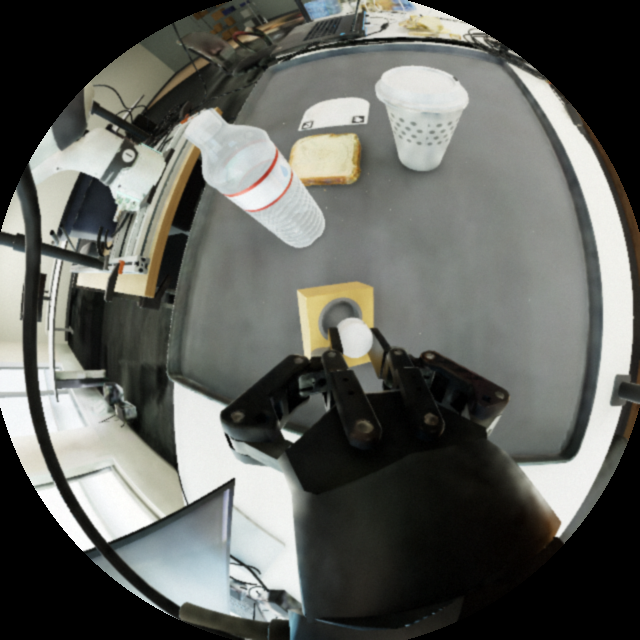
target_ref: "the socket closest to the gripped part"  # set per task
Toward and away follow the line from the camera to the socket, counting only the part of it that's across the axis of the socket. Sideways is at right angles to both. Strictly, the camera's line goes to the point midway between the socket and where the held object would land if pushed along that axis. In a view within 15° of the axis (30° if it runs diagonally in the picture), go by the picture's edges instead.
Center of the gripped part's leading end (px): [351, 335]
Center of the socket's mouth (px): [341, 320]
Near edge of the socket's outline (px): [327, 309]
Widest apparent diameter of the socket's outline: 40 px
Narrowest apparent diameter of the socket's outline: 35 px
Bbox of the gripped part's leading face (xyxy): [333, 317, 369, 352]
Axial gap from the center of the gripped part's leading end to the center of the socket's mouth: 14.4 mm

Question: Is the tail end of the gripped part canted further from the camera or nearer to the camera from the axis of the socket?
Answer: Nearer

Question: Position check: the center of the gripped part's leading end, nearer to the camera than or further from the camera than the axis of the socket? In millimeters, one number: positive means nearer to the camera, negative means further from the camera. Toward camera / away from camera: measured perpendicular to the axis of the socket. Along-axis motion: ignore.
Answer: -6.9

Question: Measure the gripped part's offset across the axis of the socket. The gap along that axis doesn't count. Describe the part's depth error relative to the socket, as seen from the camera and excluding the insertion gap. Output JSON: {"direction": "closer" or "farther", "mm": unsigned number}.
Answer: {"direction": "farther", "mm": 6.9}
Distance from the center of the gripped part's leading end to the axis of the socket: 7.6 mm
